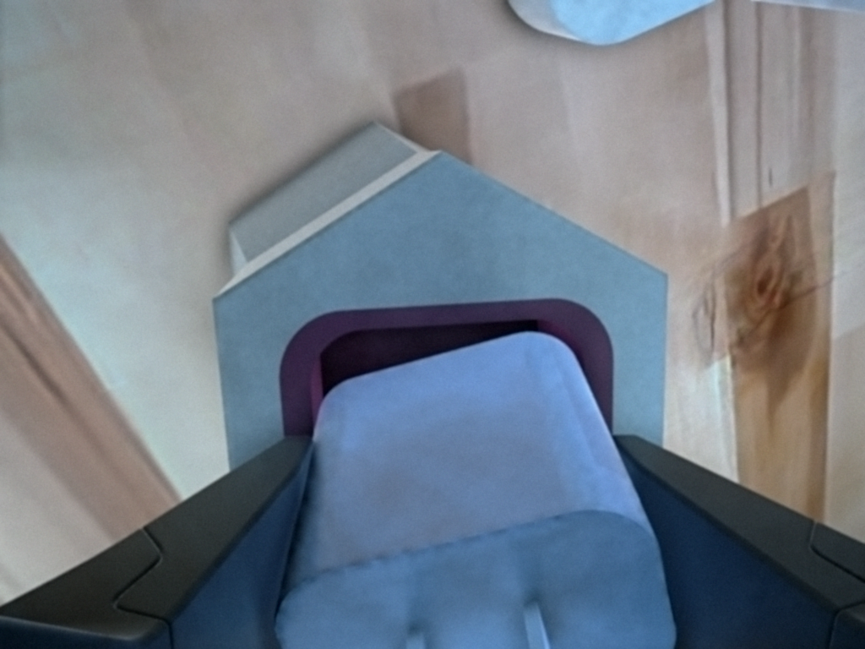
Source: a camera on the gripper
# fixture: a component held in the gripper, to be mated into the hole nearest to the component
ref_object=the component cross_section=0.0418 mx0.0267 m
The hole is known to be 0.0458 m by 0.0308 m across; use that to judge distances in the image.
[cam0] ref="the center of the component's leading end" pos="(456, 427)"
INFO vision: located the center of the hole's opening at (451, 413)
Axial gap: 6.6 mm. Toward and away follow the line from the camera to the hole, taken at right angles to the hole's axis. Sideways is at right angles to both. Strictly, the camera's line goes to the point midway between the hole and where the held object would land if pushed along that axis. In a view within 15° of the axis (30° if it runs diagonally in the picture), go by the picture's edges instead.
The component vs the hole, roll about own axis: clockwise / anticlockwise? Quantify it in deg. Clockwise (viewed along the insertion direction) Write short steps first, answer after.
Across its leading end, its midline runs from (332, 459) to (584, 393)
Matched to the hole, that would run from (325, 431) to (587, 422)
So it's rolled about 15° anticlockwise
Answer: Anticlockwise, 15°
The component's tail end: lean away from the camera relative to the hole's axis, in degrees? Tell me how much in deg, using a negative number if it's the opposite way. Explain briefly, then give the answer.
Leading end at (456, 427)
30 mm back along its center line: (469, 555)
If it were straight, that would be at (490, 512)
The difference has a component of 35.1 px further from the camera
At about 7.43 px/mm, that's 35.1 / 7.43 = 4.7 mm
Its tail end leans asin(4.7 / 30) = 9° that way, so its leading end points nearer to the camera
Answer: 9
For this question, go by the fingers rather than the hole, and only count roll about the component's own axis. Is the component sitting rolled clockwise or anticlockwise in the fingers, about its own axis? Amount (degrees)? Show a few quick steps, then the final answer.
Across its leading end, its midline runs from (332, 459) to (584, 393)
Square in the fingers, that would run from (325, 427) to (586, 427)
So it's rolled about 17° anticlockwise
Answer: Anticlockwise, 17°
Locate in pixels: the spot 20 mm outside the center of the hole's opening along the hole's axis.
(469, 459)
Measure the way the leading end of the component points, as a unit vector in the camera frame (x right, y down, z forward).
[-0.03, -0.40, 0.91]
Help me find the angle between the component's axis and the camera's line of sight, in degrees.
32°
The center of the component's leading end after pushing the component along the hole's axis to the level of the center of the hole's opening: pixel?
(451, 413)
